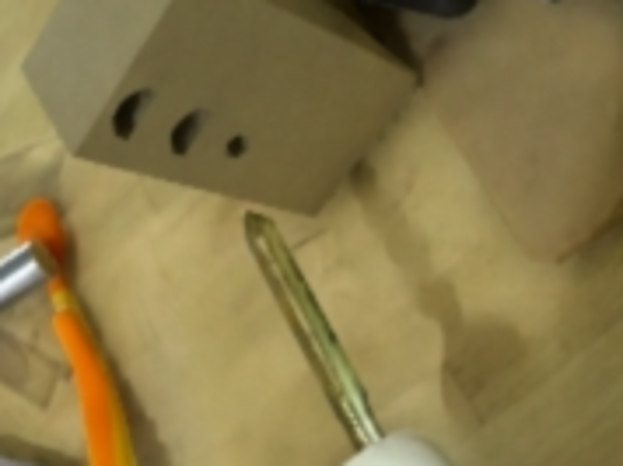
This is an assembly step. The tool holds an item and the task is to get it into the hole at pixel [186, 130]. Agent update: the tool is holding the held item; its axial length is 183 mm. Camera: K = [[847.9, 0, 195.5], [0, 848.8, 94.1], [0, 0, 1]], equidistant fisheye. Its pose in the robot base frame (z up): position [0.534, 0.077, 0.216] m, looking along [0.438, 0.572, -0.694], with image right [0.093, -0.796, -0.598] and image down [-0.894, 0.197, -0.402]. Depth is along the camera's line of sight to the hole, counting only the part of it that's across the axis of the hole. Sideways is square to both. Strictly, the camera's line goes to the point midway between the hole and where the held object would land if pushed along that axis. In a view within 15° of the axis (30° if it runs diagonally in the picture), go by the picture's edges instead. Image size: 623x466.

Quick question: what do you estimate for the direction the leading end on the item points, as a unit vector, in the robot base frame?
[0.84, 0.54, 0.06]
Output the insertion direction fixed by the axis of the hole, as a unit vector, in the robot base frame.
[0.75, 0.66, 0.00]
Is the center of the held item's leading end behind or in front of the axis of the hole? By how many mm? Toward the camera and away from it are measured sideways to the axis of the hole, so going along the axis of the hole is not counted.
Behind, 8.1 mm
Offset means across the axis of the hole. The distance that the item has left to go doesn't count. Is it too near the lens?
No
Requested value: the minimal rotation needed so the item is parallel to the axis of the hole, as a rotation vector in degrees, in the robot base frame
[-2, 2, 9]
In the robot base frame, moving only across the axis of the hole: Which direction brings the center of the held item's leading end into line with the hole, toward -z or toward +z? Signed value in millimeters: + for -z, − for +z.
-7.6
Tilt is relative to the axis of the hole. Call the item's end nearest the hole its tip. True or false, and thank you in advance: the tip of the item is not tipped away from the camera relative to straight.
True
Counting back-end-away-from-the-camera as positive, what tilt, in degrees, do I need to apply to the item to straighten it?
-5.4 degrees
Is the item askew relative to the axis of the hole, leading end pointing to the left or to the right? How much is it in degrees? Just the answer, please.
Right, 7.8°
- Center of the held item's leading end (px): [245, 211]
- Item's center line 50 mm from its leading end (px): [336, 374]
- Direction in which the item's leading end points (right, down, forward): [-0.38, -0.67, 0.63]
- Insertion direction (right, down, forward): [-0.46, -0.54, 0.71]
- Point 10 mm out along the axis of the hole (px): [204, 152]
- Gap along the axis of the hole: 27.3 mm
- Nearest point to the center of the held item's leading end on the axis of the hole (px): [236, 193]
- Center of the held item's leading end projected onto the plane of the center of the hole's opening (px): [196, 148]
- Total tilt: 9.5°
